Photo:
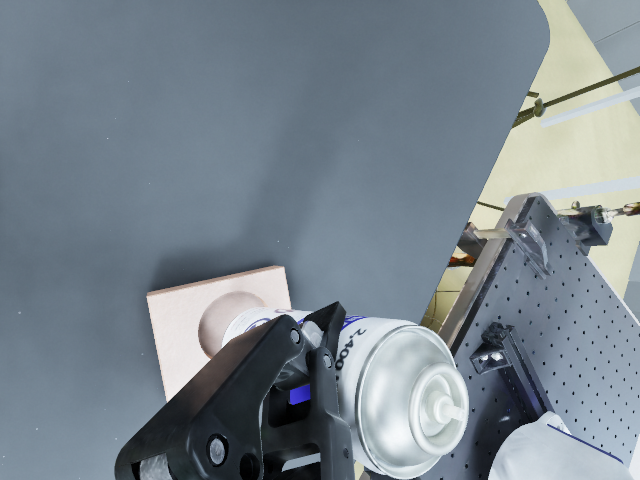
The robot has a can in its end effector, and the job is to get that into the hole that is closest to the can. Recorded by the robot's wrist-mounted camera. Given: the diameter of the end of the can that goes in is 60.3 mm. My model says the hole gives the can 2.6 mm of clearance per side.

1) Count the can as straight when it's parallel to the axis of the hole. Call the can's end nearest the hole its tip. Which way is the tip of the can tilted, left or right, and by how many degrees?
Left, 7 degrees

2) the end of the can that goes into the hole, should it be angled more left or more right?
right

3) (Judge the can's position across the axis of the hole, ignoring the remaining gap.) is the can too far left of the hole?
no

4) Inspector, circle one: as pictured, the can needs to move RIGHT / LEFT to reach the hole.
Left

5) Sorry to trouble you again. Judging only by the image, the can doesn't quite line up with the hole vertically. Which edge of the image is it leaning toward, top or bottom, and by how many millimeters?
Bottom, 8 mm

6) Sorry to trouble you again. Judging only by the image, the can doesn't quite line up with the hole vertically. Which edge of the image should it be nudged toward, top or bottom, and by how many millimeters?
Top, 8 mm

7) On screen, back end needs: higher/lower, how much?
Lower, 5°

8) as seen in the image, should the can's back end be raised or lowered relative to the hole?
it should be lowered.
